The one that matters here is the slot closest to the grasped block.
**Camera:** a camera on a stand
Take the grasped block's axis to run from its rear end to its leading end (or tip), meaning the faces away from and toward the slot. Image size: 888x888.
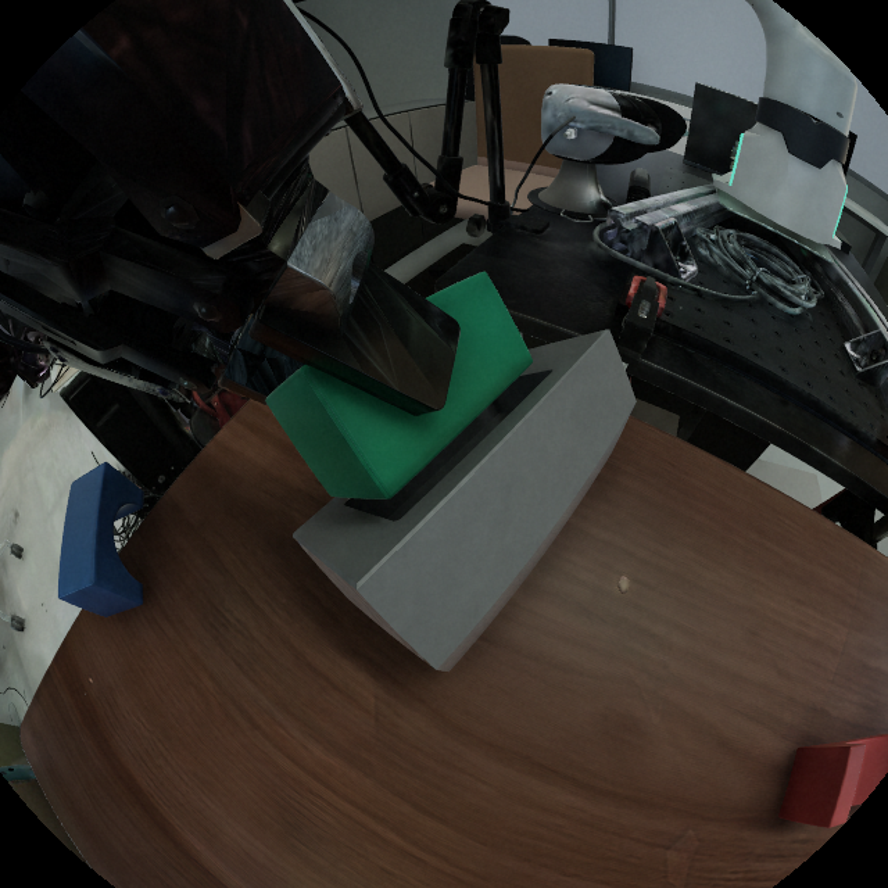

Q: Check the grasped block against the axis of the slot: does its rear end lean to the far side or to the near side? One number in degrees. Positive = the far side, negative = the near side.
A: 1
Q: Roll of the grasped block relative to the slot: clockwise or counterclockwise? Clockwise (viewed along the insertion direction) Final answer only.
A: Counterclockwise
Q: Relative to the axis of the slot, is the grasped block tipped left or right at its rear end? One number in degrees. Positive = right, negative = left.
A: 1
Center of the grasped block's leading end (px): (439, 424)
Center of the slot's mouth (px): (452, 434)
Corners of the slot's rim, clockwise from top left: (342, 504), (484, 383), (554, 368), (396, 522)
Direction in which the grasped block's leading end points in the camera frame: [0.48, 0.82, 0.31]
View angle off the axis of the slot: 72°
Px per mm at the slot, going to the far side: 1.2
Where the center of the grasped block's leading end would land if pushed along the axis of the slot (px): (447, 438)
